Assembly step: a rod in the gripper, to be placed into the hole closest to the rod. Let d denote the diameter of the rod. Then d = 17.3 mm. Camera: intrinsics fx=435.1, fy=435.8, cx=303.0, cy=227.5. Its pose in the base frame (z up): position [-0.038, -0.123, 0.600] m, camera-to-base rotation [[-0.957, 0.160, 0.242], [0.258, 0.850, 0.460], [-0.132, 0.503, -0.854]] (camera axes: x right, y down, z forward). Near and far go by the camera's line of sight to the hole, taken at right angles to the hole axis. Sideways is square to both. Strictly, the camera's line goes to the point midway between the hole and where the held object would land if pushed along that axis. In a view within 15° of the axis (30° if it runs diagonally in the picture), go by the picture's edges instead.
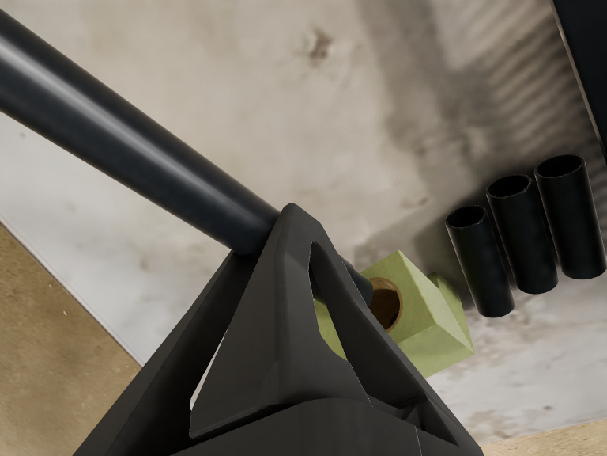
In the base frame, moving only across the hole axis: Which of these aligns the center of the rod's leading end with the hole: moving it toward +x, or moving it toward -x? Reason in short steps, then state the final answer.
Move toward the bottom of the picture ≈ -0.4 mm, along [0.64, 0.54, 0.55]
Move further from the camera ≈ -4.3 mm, along [0.72, -0.17, -0.68]
x: -0.4 × 0.64 + -4.3 × 0.72 = -3.4 mm
Answer: -x

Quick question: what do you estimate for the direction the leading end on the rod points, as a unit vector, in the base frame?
[-0.42, 0.84, -0.33]

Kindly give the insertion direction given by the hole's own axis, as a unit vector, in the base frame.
[-0.27, 0.83, -0.49]

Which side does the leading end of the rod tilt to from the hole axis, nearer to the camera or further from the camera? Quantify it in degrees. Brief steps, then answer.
If it were straight, the rod would be seen about 32° from end-on
It's seen about 45° from end-on
Its tail end leans 45 - 32 = 13° further from the camera, so its leading end points nearer to the camera
Answer: 13 degrees nearer

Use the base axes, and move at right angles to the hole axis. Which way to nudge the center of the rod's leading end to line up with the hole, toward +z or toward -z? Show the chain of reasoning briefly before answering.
Move toward the bottom of the picture ≈ -0.4 mm, along [0.64, 0.54, 0.55]
Move further from the camera ≈ -4.3 mm, along [0.72, -0.17, -0.68]
z: -0.4 × 0.55 + -4.3 × -0.68 = 2.7 mm
Answer: +z

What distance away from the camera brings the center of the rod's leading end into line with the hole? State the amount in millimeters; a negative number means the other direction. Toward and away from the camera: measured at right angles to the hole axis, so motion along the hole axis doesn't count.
-4.3
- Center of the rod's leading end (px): (356, 296)
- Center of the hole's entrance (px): (373, 306)
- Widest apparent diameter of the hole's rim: 56 px
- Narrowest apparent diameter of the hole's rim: 49 px
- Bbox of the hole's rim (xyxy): [348, 280, 399, 334]
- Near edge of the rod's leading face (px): (369, 305)
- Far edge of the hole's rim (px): (353, 293)
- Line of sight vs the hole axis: 30 degrees
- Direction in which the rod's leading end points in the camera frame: [0.66, 0.48, 0.57]
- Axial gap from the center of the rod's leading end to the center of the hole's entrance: 6.8 mm
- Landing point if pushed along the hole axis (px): (364, 301)
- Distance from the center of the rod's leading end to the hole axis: 4.3 mm
